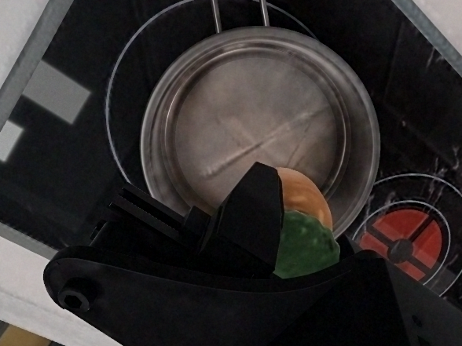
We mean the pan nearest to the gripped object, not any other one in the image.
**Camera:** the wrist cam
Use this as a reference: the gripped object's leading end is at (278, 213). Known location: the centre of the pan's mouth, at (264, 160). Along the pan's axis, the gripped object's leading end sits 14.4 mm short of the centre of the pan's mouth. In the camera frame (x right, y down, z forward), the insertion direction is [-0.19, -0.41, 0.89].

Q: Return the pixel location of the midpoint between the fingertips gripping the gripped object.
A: (292, 228)
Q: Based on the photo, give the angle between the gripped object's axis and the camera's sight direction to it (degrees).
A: 22
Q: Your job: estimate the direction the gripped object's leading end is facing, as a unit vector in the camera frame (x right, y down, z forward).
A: [-0.13, -0.40, 0.91]
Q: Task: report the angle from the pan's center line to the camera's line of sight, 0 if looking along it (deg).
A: 16
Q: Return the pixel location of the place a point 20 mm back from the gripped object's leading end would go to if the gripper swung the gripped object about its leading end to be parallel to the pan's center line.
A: (286, 235)
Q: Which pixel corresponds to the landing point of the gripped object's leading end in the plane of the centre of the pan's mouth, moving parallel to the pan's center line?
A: (273, 201)
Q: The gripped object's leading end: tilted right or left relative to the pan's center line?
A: Right
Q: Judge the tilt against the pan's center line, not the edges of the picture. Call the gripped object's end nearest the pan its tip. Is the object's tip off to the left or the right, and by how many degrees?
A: The right, 3°
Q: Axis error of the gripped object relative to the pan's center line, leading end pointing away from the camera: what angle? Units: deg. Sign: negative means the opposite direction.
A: 2
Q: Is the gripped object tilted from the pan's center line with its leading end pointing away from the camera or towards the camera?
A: Away
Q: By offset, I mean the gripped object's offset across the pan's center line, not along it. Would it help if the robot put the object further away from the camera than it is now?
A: No
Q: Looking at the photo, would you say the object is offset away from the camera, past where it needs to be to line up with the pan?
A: Yes
